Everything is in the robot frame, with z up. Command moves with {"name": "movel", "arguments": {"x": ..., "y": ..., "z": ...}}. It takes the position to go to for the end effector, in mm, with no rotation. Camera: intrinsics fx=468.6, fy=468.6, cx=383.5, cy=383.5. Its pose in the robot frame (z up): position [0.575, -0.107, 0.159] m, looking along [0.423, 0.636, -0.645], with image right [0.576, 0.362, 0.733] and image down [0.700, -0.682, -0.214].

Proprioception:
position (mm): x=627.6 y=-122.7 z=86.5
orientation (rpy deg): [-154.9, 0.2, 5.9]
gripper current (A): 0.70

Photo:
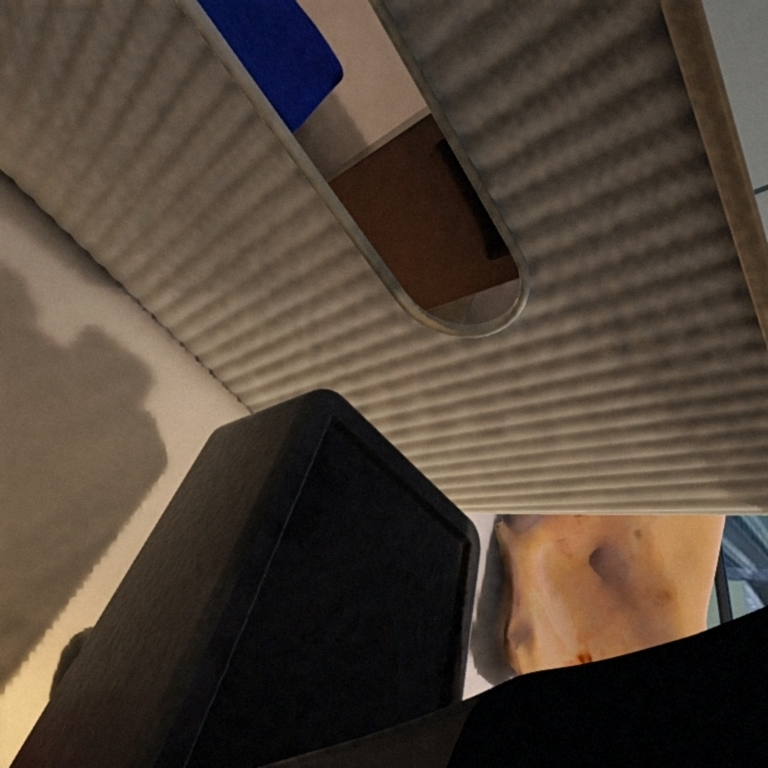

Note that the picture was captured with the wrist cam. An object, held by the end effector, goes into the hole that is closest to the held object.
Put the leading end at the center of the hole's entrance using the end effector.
{"name": "movel", "arguments": {"x": 630.9, "y": 23.3, "z": 80.6}}
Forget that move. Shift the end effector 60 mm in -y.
{"name": "movel", "arguments": {"x": 627.6, "y": -182.7, "z": 86.5}}
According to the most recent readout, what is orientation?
[-154.9, 0.2, 5.9]
